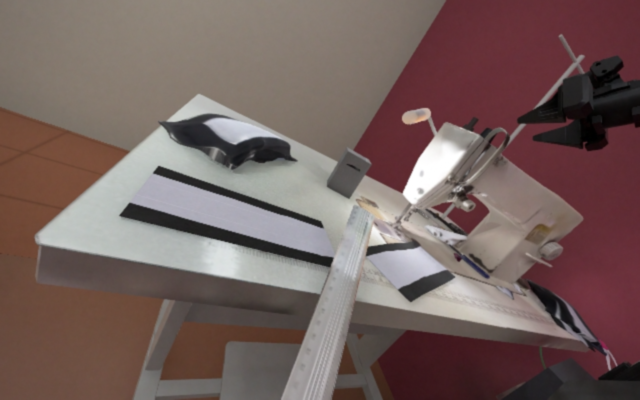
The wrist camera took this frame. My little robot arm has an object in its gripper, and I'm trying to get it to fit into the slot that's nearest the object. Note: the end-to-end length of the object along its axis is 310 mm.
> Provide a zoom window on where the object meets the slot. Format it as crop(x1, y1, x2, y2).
crop(290, 120, 440, 270)
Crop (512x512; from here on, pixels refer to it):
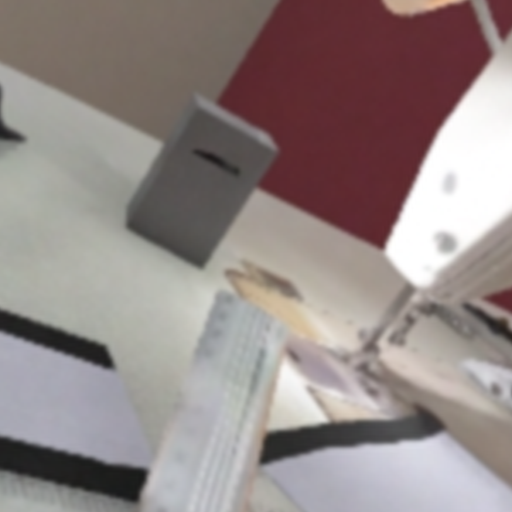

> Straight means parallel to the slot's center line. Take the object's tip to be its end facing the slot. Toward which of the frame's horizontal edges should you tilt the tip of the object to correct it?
Toward the bottom edge

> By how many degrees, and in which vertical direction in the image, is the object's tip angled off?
13° up

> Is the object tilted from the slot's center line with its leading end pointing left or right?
right

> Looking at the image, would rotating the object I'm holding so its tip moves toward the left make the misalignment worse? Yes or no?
No
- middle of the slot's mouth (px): x=216, y=160
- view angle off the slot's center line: 15 degrees
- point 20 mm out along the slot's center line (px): x=218, y=169
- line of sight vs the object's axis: 38 degrees
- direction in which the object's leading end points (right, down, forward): [0.32, -0.55, 0.77]

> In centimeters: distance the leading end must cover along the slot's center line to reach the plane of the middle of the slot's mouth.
Can't tell exactly from nearly end-on: probably 17.7 to 22.7 cm. A look from the side would help.
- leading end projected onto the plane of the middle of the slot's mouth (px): x=214, y=166
